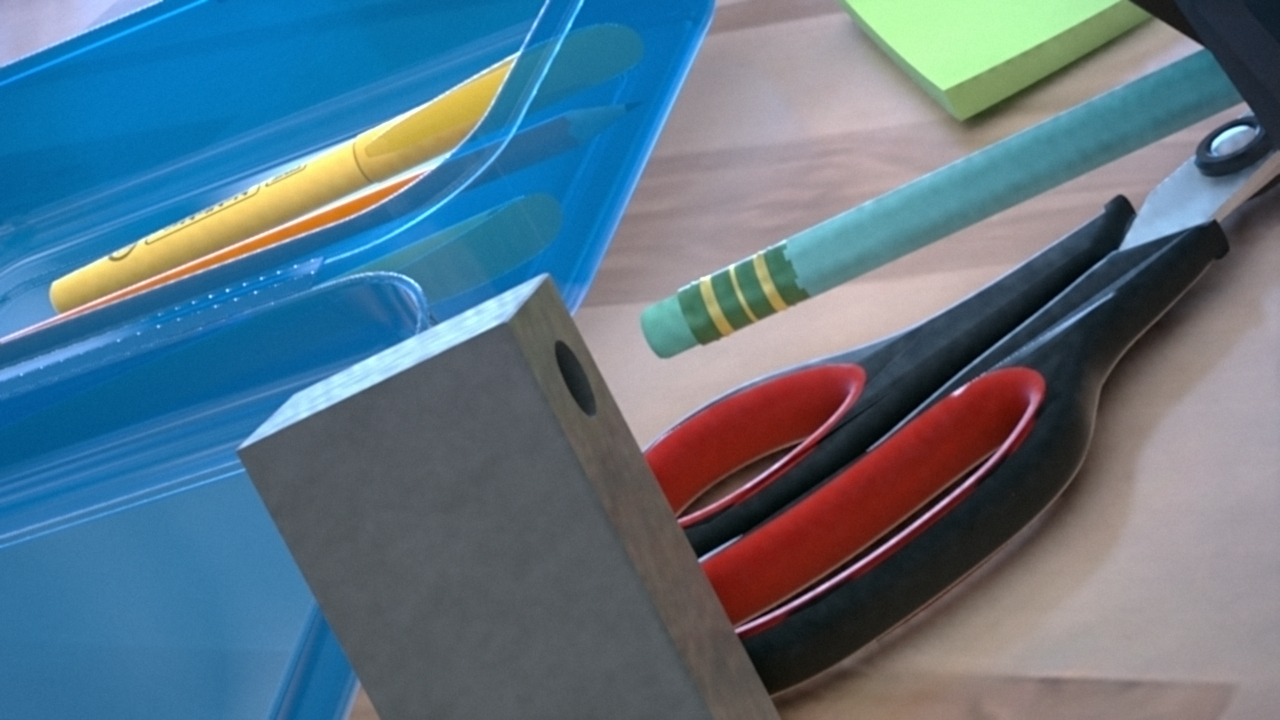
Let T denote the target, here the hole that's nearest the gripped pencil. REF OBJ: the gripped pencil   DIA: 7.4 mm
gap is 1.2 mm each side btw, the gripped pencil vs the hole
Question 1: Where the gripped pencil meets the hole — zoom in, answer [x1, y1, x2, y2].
[480, 160, 970, 650]
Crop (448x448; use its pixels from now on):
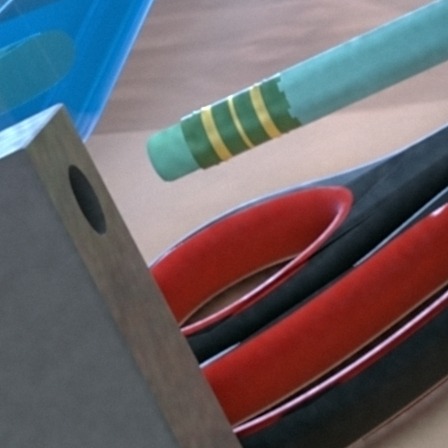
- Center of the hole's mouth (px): [87, 200]
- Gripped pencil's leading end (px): [154, 162]
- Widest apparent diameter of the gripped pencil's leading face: 50 px
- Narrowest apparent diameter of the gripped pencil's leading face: 11 px
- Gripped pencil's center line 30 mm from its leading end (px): [368, 64]
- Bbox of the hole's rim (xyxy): [68, 164, 106, 235]
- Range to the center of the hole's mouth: 37.4 cm
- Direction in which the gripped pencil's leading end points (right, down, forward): [-0.89, 0.40, 0.23]
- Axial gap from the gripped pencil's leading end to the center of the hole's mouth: 9 mm
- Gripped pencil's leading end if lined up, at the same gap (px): [152, 168]
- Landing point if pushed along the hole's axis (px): [89, 192]
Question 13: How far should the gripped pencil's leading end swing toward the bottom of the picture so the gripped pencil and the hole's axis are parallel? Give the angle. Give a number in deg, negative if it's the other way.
1
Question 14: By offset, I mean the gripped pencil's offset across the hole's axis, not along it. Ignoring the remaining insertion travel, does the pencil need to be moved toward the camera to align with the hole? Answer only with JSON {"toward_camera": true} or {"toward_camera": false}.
{"toward_camera": true}
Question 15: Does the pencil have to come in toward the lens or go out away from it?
in
